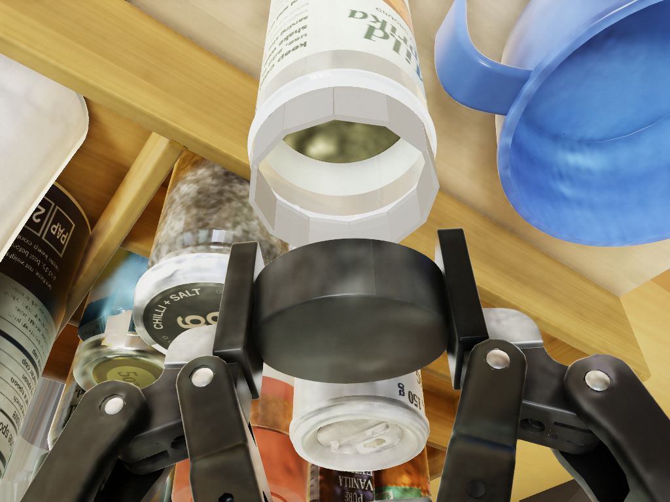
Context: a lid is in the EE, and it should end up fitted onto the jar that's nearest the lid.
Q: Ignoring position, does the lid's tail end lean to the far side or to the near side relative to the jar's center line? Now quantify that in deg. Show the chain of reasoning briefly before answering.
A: If it were straight, the lid would be seen about 52° from end-on
It's seen about 60° from end-on
Its tail end leans 60 - 52 = 8° to the far side, so its leading end points to the near side
Final answer: 8° to the far side
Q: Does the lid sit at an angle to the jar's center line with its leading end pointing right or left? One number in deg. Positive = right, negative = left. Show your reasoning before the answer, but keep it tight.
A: Leading end at (349, 293)
10 mm back along its center line: (350, 326)
If it were straight, that would be at (350, 324)
The difference has a component of 0.4 px right
At about 3.9 px/mm, that's 0.4 / 3.9 = 0.1 mm
Its tail end leans asin(0.1 / 10) = 1° that way, so its leading end points left
Final answer: -1
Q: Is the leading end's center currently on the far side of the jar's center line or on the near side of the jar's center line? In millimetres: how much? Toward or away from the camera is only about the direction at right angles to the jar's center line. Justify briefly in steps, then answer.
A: Leading end at (349, 293), jar at (343, 194)
Gap along the axis ≈ 6.4 mm
Pushed straight on, it lands at (348, 275)
Its miss has a component of 80.6 px to the far side
Scale that way ≈ 2.7 px/mm
Offset = 80.6 / 2.7 = 29.9 mm
Final answer: 29.9 mm to the far side
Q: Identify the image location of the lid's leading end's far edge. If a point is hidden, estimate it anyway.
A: (350, 336)
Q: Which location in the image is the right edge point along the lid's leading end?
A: (445, 290)
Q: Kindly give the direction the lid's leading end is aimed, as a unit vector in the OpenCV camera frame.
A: [-0.02, -0.82, 0.57]
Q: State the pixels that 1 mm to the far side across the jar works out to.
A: 3.1
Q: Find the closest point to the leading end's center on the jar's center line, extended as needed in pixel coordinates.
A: (343, 212)
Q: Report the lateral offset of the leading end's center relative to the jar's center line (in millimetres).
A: 29.9
